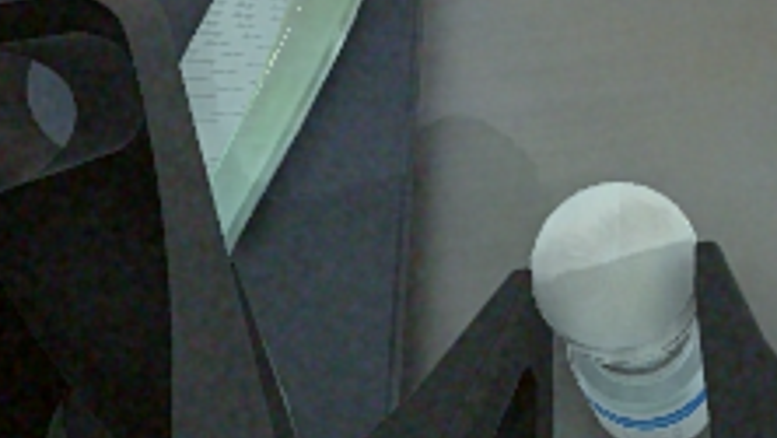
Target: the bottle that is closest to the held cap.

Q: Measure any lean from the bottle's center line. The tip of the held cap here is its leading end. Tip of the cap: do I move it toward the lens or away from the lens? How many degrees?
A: Toward the lens, 8°

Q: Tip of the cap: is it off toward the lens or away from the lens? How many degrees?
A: Away from the lens, 8°

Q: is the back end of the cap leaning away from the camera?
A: no
